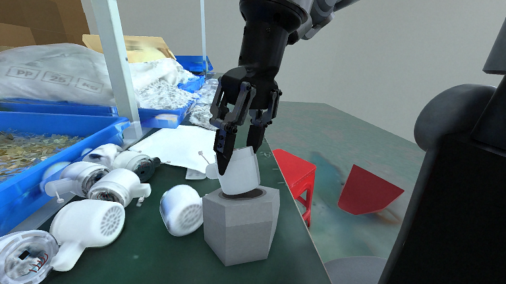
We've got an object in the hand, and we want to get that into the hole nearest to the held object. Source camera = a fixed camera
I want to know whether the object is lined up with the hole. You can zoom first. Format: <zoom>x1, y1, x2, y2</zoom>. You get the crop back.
<zoom>180, 120, 280, 220</zoom>
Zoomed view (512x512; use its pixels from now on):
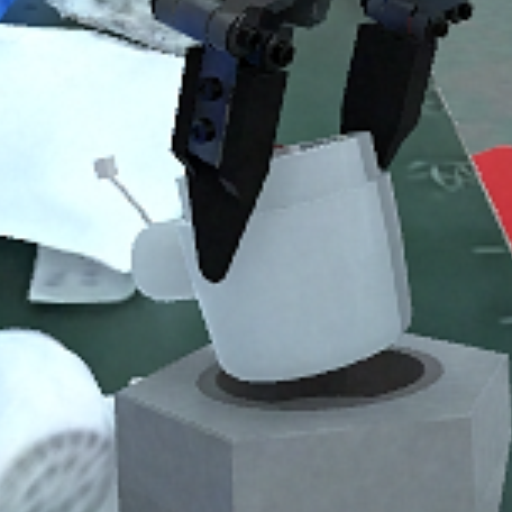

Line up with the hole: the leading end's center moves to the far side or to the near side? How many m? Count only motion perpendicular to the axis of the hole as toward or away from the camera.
Hard to tell from this view: probably between 0.005 m to the near side and 0.010 m to the far side. A closer look or another angle would help.

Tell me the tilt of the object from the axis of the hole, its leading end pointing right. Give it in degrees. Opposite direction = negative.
+11.2

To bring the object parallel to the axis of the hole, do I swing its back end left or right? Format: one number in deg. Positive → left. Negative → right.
-11.2
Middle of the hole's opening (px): (320, 371)
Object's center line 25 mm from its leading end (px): (298, 261)
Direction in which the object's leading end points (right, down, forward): [0.23, 0.97, 0.03]
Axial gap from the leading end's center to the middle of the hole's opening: 0.006 m
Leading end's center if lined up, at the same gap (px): (320, 348)
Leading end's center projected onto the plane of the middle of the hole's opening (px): (320, 371)
